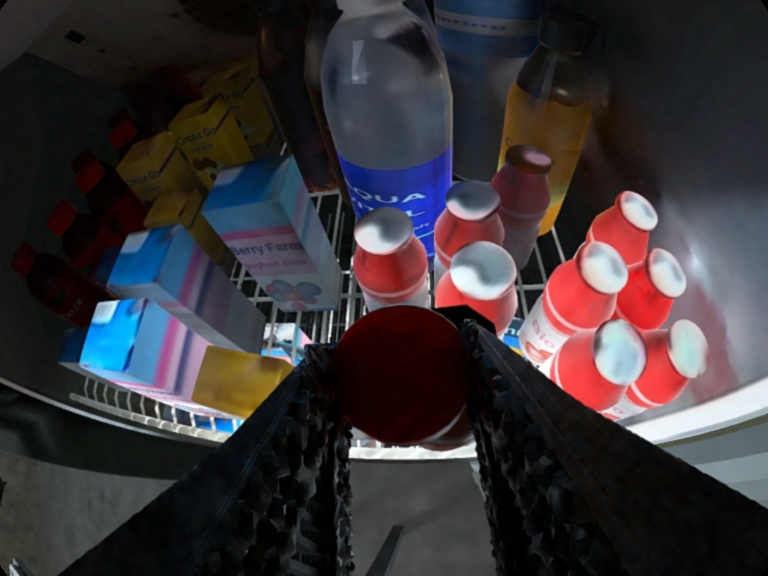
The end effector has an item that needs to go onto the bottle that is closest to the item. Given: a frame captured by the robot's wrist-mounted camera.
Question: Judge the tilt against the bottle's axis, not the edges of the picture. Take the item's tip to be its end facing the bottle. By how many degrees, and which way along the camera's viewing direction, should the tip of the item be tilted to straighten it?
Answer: 3° toward the camera

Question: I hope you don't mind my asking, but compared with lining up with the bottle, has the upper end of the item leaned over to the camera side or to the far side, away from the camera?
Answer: Camera side

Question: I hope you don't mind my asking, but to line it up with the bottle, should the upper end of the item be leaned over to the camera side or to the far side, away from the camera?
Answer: Far side

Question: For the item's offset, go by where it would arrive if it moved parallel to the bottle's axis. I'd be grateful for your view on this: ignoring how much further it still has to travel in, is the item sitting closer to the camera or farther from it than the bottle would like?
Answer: closer

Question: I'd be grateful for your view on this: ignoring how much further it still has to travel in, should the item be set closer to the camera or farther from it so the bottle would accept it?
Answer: farther

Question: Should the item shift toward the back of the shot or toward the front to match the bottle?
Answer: Toward the back

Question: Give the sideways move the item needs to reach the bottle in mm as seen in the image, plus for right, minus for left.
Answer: +12 mm

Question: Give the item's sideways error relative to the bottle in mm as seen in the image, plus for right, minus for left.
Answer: -12 mm

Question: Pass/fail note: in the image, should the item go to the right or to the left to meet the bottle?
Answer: To the right
